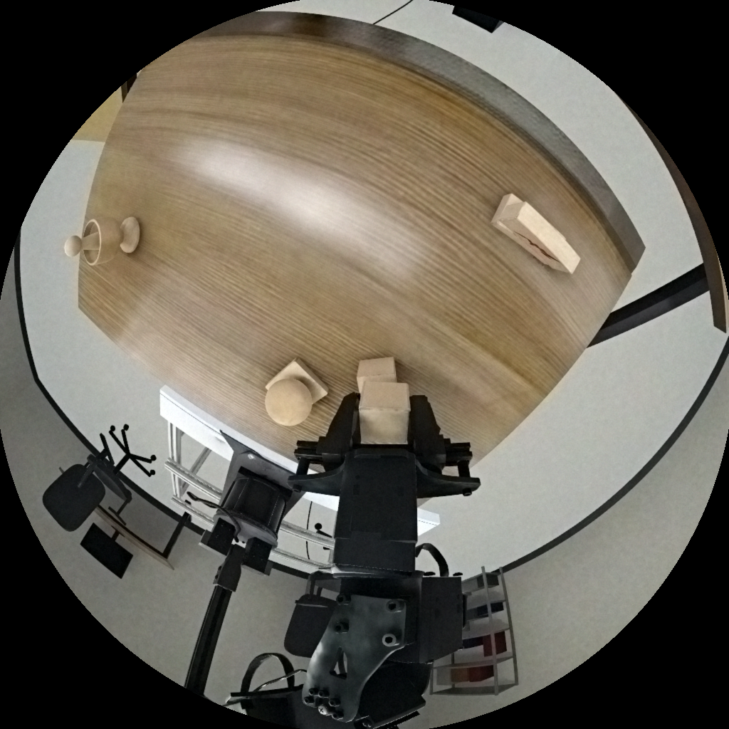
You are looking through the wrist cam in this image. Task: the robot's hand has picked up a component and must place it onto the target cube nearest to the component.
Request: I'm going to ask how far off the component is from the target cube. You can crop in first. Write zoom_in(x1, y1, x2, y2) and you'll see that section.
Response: zoom_in(310, 320, 420, 430)
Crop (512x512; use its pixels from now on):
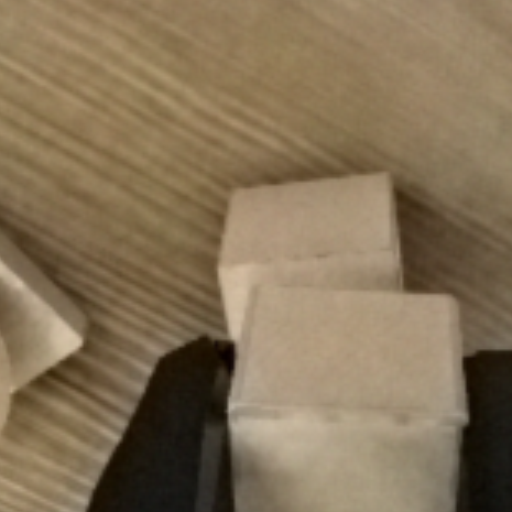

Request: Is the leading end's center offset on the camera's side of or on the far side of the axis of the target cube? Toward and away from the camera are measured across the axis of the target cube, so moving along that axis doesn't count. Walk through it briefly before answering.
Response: Leading end at (349, 372), target cube at (316, 330)
Gap along the axis ≈ 21.1 mm
Pushed straight on, it lands at (350, 299)
Its miss has a component of 31.2 px towards the camera
Scale that way ≈ 4.95 px/mm
Offset = 31.2 / 4.95 = 6.3 mm
So: camera's side

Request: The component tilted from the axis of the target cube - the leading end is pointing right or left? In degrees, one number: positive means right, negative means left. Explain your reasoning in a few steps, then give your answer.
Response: Leading end at (349, 372)
20 mm back along its center line: (346, 457)
If it were straight, that would be at (348, 454)
The difference has a component of 1.9 px left
At about 7.16 px/mm, that's 1.9 / 7.16 = 0.3 mm
Its rear end leans asin(0.3 / 20) = 1° that way, so its leading end points right
So: 1

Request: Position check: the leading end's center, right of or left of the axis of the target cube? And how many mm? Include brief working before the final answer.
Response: Leading end at (349, 372), target cube at (316, 330)
Gap along the axis ≈ 21.1 mm
Pushed straight on, it lands at (350, 299)
Its miss has a component of 33.0 px right
Scale that way ≈ 5.88 px/mm
Offset = 33.0 / 5.88 = 5.6 mm
So: 5.6 mm right

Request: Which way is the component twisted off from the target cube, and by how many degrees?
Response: Clockwise, 11°

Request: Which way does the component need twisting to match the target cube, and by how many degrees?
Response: Counterclockwise, 11°

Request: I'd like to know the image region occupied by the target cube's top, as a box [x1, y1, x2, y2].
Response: [214, 247, 413, 405]

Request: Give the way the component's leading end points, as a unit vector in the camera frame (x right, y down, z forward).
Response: [0.09, -0.48, 0.87]
